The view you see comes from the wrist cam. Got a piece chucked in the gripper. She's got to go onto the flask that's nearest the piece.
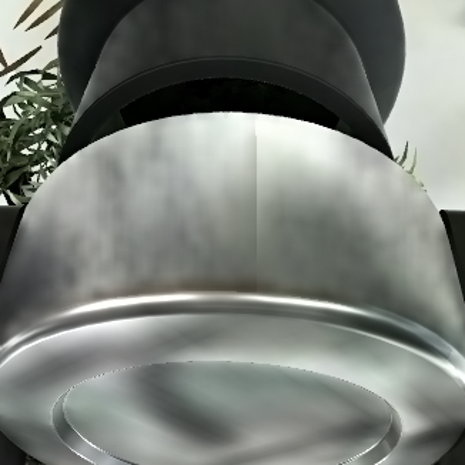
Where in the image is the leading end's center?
[232, 284]
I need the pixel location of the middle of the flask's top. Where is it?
[226, 213]
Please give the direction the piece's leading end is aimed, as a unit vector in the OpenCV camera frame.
[0.06, -0.78, 0.62]
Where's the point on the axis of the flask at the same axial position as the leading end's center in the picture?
[224, 268]
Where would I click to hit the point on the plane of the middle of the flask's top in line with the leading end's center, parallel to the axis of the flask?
[233, 229]
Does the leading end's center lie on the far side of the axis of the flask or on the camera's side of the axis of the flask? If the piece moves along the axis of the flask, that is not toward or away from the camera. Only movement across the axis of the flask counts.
far side
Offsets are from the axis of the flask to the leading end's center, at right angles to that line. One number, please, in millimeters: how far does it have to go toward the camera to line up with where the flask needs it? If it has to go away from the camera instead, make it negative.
+3.1 mm
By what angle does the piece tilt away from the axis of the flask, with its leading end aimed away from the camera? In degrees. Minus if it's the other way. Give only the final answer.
-4
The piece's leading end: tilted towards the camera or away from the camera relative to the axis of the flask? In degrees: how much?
towards, 4 deg
